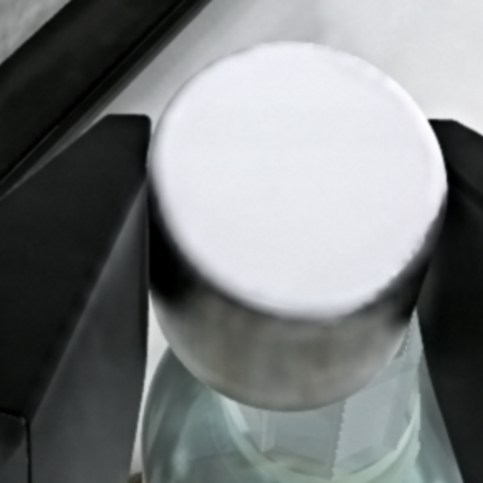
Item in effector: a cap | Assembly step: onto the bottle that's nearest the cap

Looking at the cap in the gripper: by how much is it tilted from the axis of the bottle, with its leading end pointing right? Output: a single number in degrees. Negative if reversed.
-2
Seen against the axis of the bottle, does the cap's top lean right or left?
right
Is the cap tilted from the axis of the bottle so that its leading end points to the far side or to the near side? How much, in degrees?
far side, 7°
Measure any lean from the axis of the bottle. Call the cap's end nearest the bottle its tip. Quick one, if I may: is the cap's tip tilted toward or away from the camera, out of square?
Away
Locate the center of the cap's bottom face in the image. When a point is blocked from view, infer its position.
(279, 276)
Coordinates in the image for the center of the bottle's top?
(334, 297)
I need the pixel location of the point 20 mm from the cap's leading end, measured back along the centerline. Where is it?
(295, 171)
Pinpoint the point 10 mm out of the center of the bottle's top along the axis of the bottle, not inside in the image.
(343, 237)
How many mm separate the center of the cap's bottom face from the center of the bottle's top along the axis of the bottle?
3.6 mm
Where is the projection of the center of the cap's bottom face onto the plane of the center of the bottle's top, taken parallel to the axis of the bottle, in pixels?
(277, 296)
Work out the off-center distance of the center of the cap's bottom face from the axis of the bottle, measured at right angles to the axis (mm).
5.0 mm
